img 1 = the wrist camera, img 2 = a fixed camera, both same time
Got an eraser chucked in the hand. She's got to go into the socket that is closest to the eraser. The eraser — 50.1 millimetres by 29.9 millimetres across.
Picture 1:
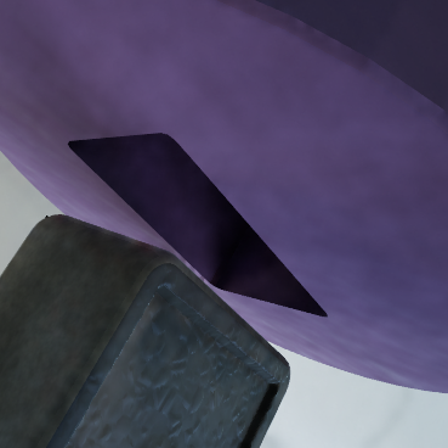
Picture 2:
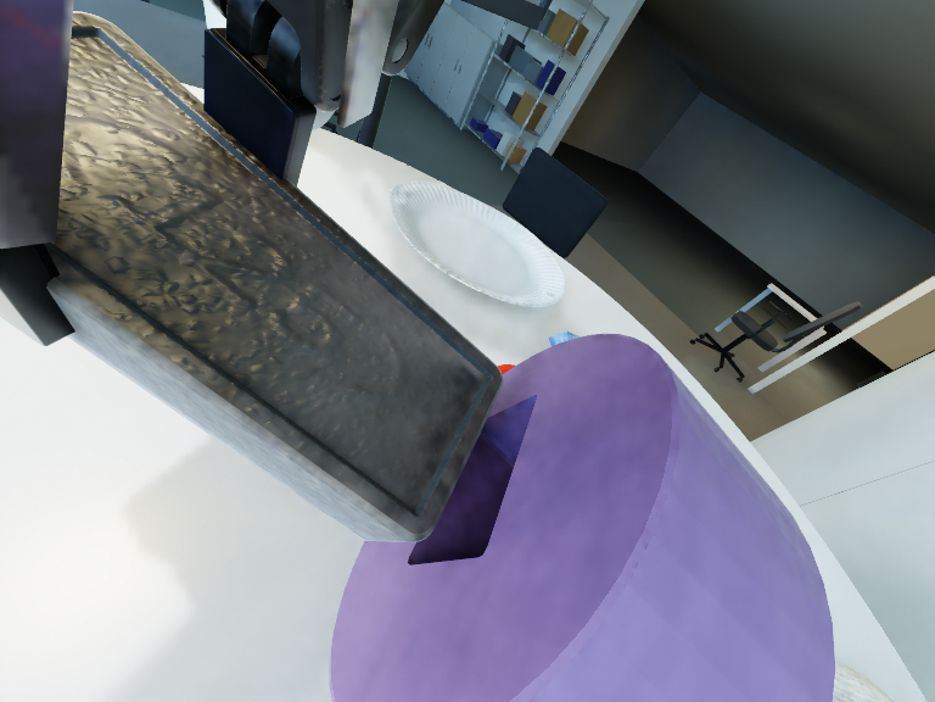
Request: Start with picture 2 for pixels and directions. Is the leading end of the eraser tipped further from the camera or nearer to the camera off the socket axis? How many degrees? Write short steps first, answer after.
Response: Leading end at (446, 457)
50 mm back along its center line: (292, 336)
If it were straight, that would be at (303, 325)
The difference has a component of 0.3 px further from the camera
At about 0.78 px/mm, that's 0.3 / 0.78 = 0.4 mm
Its rear end leans asin(0.4 / 50) = 0° that way
Final answer: 0°
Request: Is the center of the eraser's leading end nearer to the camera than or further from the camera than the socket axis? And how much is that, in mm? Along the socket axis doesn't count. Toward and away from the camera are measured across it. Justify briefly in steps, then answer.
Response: Picture 2: leading end at (446, 457), socket at (477, 471)
Picture 1: leading end at (180, 288), socket at (197, 230)
Let g be the gap along the axis, d the offset away from picture 2's camera, and s the offset downward in picture 2
s ≈ 3.1 mm
In picture 2 it looks 8.8 mm out along the axis: 0.91 g + 0.42 d - 0.01 s = 8.8
In picture 1 it looks 2.7 mm across the axis (right is positive): -0.96 d + 0.27 s = 2.7
Solving: g = 10.6 mm, d = -1.9 mm
Final answer: Nearer, 1.9 mm
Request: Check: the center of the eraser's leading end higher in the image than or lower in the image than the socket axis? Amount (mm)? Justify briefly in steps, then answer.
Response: Leading end at (446, 457), socket at (477, 471)
Gap along the axis ≈ 10.6 mm
Pushed straight in, it lands at (472, 482)
Its miss has a component of 11.4 px toward the bottom of the picture
Scale that way ≈ 3.68 px/mm
Offset = 11.4 / 3.68 = 3.1 mm
Final answer: Lower, 3.1 mm
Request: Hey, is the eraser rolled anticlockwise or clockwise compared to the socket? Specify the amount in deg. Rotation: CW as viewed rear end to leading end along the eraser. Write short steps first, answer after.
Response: Across its leading end, its midline runs from (400, 543) to (479, 394)
Matched to the socket, that would run from (407, 542) to (473, 398)
So it's rolled about 8° clockwise
Final answer: Clockwise, 8°
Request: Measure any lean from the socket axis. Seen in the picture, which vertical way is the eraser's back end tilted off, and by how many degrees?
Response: Down, 4°
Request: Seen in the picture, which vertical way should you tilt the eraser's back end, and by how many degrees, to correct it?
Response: Up, 4°
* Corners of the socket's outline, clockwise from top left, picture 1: (62, 141), (168, 132), (331, 319), (214, 287)
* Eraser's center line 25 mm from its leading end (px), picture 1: (107, 415)
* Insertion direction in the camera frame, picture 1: [0.52, -0.79, 0.32]
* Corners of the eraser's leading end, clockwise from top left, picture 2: (455, 407), (508, 379), (430, 545), (377, 542)
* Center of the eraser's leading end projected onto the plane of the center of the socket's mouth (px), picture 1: (207, 241)
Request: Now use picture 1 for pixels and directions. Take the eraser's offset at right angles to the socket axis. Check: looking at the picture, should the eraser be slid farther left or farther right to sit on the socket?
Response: Farther left
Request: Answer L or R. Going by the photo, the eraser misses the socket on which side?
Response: R
